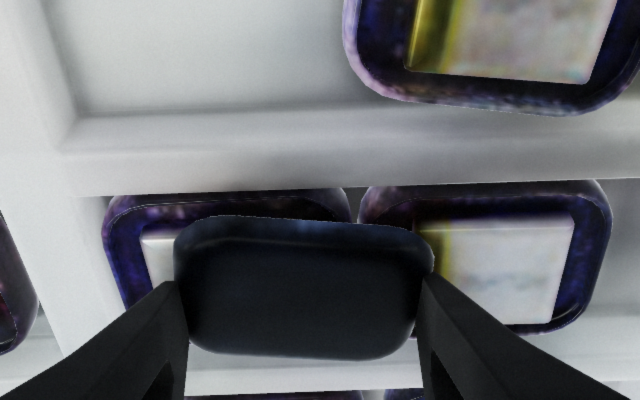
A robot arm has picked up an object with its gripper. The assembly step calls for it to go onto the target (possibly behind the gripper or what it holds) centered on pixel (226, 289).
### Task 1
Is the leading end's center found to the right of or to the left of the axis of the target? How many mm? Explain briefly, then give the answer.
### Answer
Leading end at x=300, y=292, target at x=226, y=289
Gap along the axis ≈ 3.6 mm
Pushed straight on, it lands at x=300, y=279
Its miss has a component of 72.8 px to the right
Scale that way ≈ 5.22 px/mm
Offset = 72.8 / 5.22 = 13.9 mm
=> Right, 13.9 mm
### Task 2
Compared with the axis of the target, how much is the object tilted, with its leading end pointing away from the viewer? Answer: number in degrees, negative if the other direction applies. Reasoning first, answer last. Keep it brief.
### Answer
Leading end at x=300, y=292
10 mm back along its center line: x=299, y=337
If it were straight, that would be at x=299, y=332
The difference has a component of 5.0 px away from the viewer
At about 3.94 px/mm, that's 5.0 / 3.94 = 1.3 mm
Its rear end leans asin(1.3 / 10) = 7° that way, so its leading end points toward the viewer
=> -7
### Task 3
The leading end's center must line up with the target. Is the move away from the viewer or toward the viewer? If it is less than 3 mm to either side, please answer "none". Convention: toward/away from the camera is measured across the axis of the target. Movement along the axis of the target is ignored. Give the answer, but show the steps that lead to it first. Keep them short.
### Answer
Leading end at x=300, y=292, target at x=226, y=289
Gap along the axis ≈ 3.6 mm
Pushed straight on, it lands at x=300, y=279
Its miss has a component of 15.9 px toward the viewer
Scale that way ≈ 3.8 px/mm
Offset = 15.9 / 3.8 = 4.2 mm
=> Away
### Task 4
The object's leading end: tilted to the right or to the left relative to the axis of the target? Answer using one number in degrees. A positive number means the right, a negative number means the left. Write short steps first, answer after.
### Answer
Leading end at x=300, y=292
10 mm back along its center line: x=299, y=337
If it were straight, that would be at x=299, y=332
The difference has a component of 1.2 px to the right
At about 5.72 px/mm, that's 1.2 / 5.72 = 0.2 mm
Its rear end leans asin(0.2 / 10) = 1° that way, so its leading end points to the left
=> -1
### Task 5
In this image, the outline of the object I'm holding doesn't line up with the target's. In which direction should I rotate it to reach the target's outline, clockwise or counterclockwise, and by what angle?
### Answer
Counterclockwise, 9°.
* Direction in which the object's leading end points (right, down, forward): [-0.01, -0.69, 0.73]
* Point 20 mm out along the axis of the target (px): x=213, y=372
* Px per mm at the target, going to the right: 5.2
